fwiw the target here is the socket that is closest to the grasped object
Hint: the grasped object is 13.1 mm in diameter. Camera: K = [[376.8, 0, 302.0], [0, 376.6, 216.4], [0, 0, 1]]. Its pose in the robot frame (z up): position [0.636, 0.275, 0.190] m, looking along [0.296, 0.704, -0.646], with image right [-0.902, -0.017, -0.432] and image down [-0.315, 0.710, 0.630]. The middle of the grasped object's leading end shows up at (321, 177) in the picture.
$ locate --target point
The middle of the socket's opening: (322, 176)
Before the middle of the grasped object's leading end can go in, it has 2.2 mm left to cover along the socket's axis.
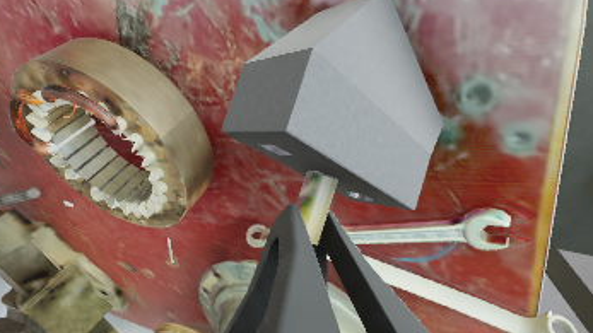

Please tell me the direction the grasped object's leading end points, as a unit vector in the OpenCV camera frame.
[0.30, -0.95, 0.06]

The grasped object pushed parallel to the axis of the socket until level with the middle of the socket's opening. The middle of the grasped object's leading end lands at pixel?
(323, 172)

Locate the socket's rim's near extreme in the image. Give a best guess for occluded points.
(323, 172)

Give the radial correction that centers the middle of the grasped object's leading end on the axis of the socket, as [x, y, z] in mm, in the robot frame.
[2.0, 6.0, -4.6]

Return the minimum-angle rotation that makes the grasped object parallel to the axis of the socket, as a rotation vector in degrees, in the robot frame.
[1, 0, 0]

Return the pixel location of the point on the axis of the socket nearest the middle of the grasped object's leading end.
(321, 181)

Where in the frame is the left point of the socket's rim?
(307, 171)

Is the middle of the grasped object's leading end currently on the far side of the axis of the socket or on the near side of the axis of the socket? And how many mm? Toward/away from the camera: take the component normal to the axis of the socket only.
Hard to tell from this view: somewhere between 20.0 mm to the near side and 4.0 mm to the near side. I'd look again from closer, or from another side.

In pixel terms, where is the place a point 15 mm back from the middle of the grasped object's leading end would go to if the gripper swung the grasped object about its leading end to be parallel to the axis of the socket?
(311, 212)
